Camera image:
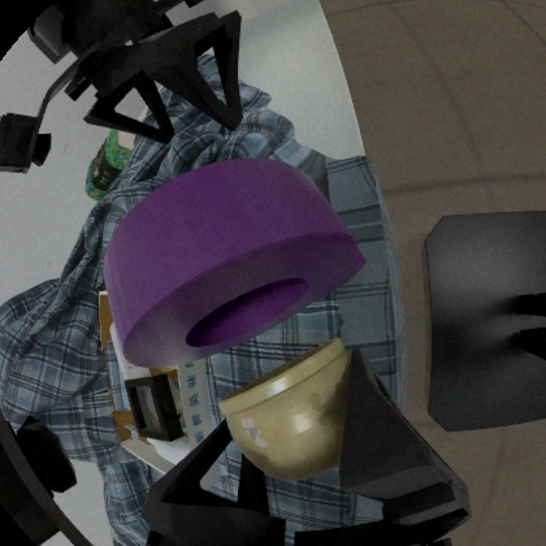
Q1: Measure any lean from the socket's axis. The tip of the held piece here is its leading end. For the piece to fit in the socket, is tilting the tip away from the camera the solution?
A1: Yes
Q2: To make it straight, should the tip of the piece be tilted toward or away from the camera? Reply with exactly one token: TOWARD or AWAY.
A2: AWAY
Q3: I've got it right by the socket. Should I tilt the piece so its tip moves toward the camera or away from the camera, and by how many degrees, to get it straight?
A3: Tip away from the camera, 4°
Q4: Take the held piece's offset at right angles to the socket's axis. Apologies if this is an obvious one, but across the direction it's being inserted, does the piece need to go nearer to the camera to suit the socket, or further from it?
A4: further
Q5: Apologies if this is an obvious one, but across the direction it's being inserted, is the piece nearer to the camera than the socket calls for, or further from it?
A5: nearer
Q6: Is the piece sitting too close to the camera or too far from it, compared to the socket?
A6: Too close
